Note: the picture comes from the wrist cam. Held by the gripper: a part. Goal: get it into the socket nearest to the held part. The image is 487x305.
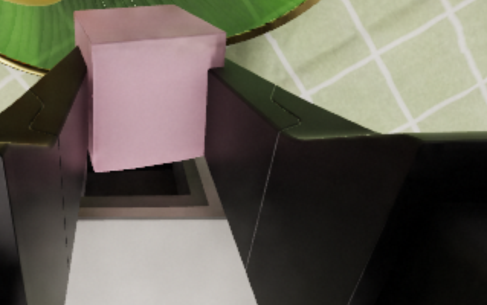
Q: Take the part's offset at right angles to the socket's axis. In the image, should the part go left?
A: Yes

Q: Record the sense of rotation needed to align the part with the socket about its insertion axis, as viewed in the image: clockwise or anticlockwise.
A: clockwise

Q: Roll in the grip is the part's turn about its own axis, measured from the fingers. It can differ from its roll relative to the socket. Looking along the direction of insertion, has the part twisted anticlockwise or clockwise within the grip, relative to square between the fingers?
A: anticlockwise

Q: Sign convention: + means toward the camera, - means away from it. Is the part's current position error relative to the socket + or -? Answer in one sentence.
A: The error is +.

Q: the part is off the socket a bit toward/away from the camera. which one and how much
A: toward, 12 mm
